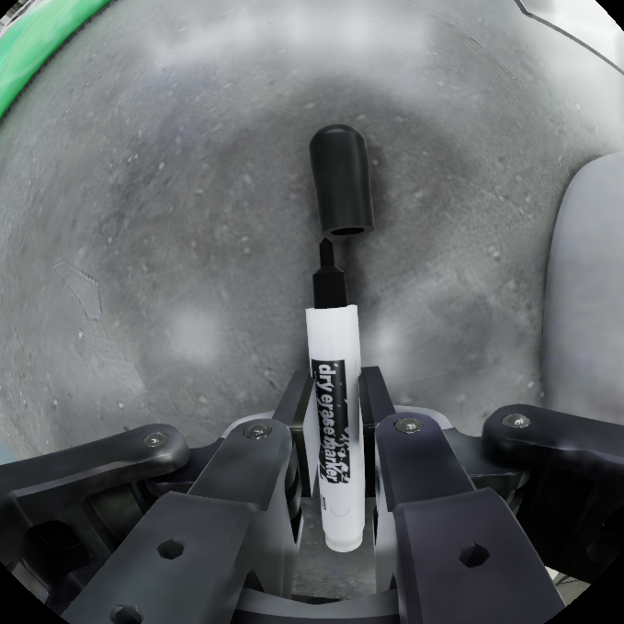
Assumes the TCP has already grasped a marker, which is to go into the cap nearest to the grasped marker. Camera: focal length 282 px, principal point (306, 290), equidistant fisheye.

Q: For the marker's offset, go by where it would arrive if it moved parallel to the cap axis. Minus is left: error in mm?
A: -6.9 mm
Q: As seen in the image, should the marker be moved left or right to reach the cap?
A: Right
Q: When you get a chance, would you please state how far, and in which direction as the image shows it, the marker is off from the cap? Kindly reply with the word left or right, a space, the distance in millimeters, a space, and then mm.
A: left 6.9 mm
